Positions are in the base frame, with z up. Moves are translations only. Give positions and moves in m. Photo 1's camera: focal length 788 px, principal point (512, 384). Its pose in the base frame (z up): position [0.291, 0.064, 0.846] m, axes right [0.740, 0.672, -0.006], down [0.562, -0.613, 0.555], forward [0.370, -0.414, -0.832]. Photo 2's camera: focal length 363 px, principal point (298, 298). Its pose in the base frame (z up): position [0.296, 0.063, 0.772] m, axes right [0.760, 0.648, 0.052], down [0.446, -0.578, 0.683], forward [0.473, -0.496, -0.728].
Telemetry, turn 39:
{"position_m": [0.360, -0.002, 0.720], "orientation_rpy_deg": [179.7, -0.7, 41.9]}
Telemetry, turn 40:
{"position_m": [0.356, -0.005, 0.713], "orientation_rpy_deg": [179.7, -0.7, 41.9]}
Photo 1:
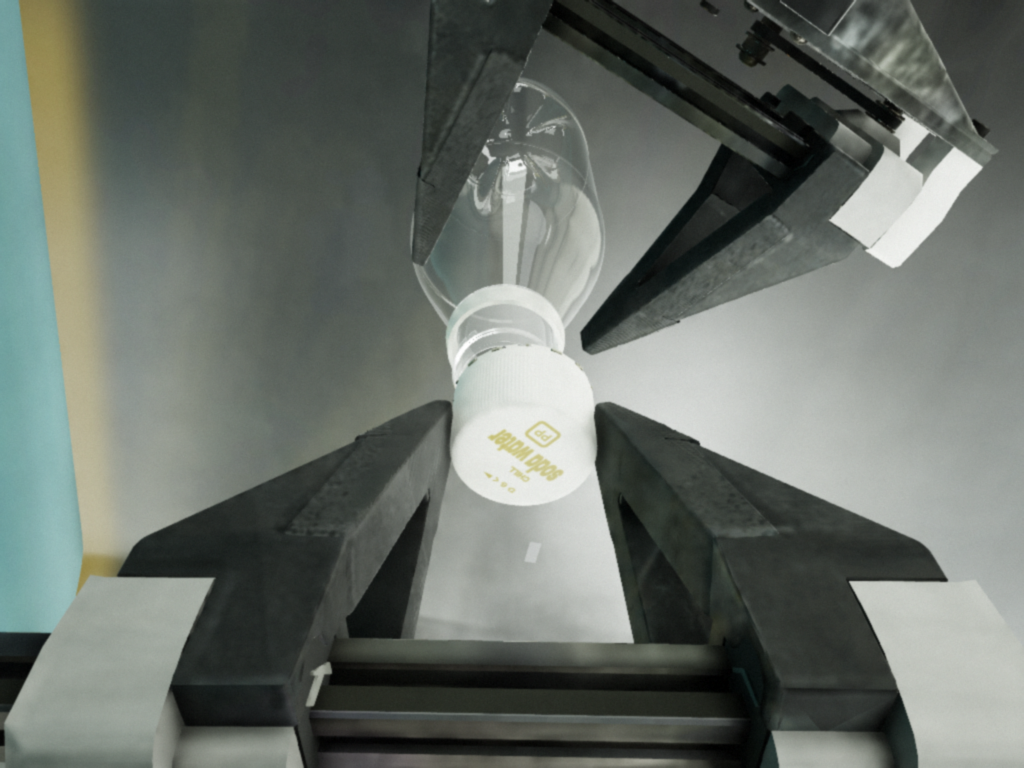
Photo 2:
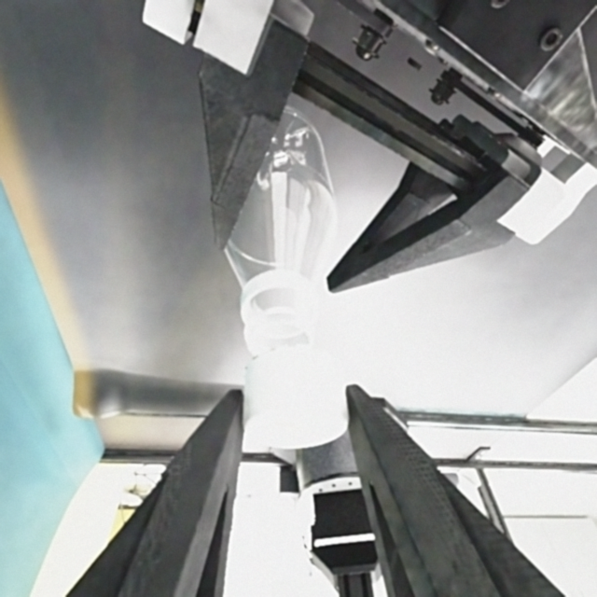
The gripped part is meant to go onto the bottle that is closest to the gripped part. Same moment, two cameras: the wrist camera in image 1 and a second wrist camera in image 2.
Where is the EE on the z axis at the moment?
0.713

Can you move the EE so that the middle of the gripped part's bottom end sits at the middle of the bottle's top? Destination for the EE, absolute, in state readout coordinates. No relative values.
[0.359, -0.015, 0.693]

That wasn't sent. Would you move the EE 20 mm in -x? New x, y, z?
[0.336, -0.005, 0.713]
